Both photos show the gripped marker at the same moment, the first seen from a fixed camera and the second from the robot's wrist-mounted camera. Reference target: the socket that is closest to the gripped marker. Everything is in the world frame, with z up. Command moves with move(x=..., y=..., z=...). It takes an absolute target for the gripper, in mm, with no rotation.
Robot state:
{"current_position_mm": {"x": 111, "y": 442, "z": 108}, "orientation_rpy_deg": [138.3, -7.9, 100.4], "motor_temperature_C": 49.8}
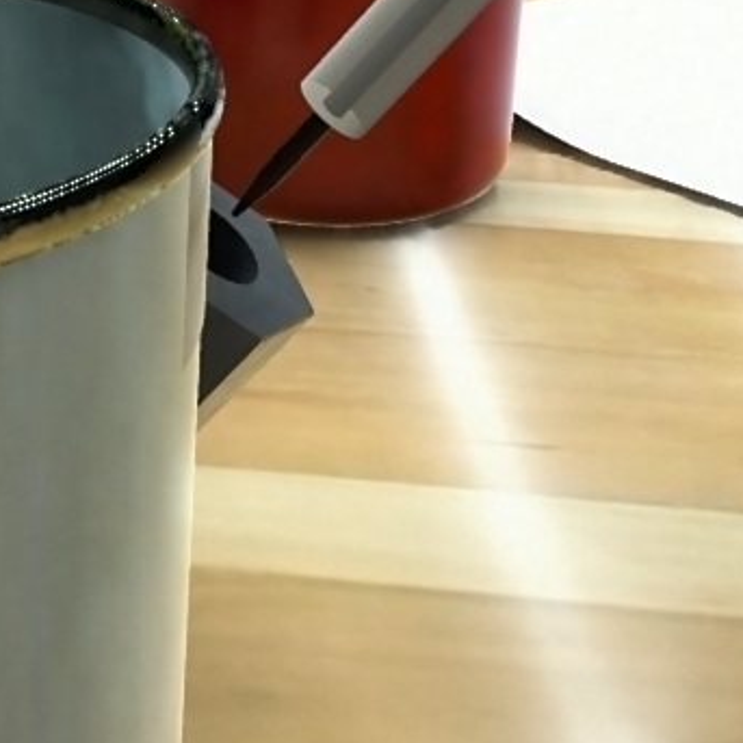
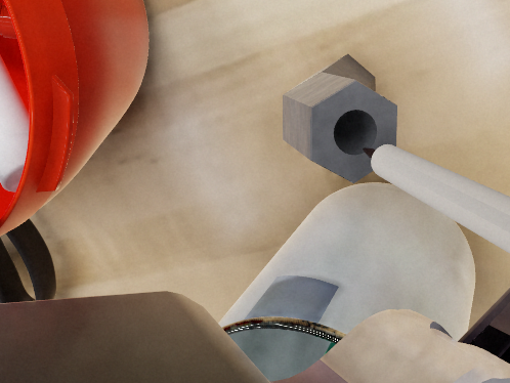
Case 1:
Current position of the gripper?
{"x": 111, "y": 442, "z": 108}
